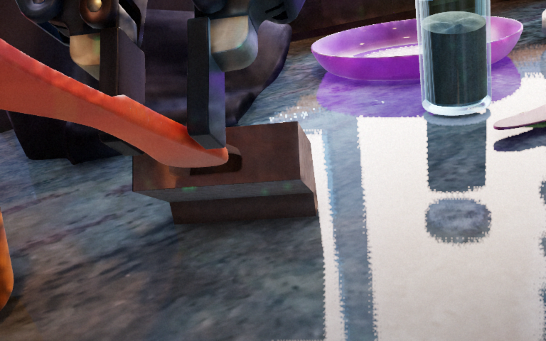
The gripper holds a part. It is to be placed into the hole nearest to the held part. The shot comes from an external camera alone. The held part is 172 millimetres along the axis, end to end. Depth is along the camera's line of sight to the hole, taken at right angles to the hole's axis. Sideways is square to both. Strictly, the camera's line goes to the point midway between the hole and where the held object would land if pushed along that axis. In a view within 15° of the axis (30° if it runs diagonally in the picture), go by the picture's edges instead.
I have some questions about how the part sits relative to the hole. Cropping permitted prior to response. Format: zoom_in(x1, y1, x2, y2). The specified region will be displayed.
zoom_in(70, 20, 290, 240)
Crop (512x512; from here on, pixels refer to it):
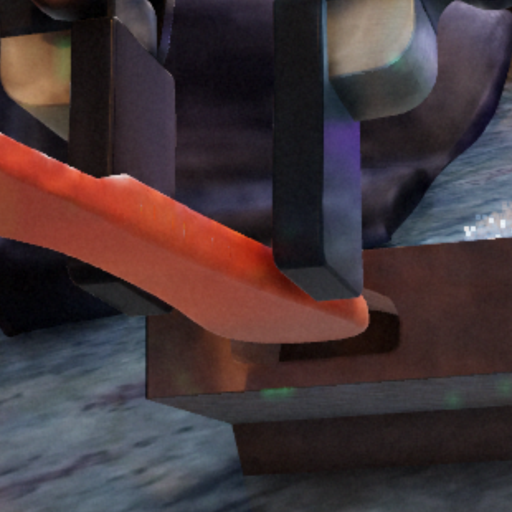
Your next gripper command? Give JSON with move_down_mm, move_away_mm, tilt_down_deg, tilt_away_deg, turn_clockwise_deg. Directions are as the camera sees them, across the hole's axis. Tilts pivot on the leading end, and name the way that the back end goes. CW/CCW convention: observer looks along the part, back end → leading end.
{"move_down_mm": 0.4, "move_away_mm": 0.7, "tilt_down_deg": -2, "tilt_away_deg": 2, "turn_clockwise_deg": 0}
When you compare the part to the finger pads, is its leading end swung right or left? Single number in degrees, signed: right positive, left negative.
+1
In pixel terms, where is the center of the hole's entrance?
[313, 319]
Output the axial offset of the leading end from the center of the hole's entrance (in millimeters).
1.0 mm
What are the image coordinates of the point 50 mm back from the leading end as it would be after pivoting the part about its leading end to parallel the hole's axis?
[199, 248]
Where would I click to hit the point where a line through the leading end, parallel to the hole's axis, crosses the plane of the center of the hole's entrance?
[318, 319]
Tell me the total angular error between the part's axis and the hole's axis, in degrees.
3°
